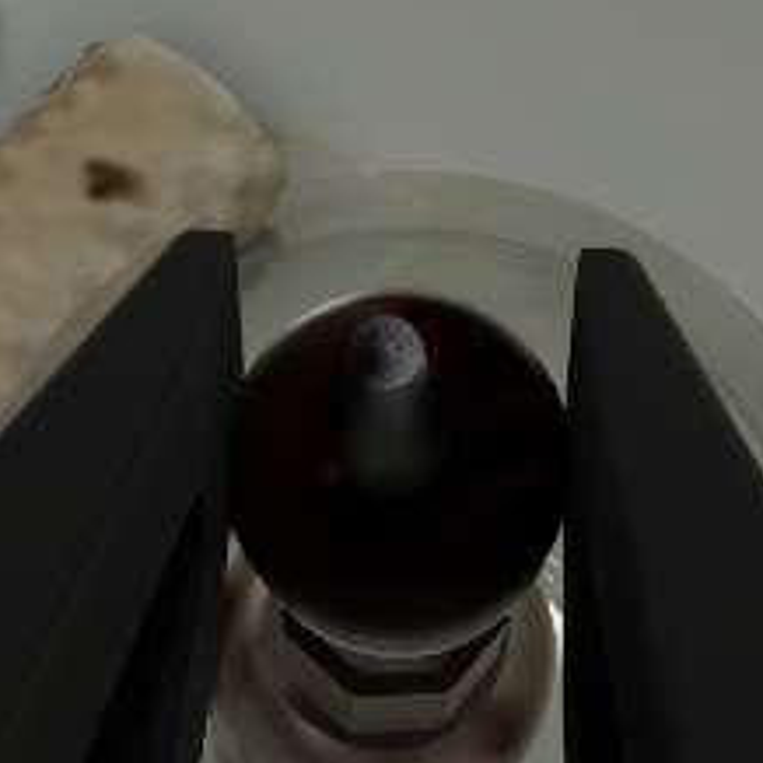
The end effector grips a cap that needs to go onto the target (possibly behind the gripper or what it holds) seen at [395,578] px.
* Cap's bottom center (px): (400, 493)
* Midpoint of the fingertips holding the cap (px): (405, 312)
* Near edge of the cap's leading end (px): (376, 658)
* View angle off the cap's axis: 8.3°
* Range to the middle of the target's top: 12.9 cm
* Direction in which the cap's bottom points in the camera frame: [0.00, 0.40, 0.92]
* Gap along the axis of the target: 5 mm
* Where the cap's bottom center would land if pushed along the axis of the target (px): (397, 517)
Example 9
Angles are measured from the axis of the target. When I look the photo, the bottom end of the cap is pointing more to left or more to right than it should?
right
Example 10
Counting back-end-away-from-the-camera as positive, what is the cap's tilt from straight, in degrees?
-10.9 degrees
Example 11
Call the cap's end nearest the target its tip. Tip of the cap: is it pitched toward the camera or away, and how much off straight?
Away, 10.9°
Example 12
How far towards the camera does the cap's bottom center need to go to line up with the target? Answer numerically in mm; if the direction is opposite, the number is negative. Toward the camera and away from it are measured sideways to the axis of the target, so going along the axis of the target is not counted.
4
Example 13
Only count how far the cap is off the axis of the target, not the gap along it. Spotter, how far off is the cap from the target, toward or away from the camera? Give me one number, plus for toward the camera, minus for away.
-4 mm
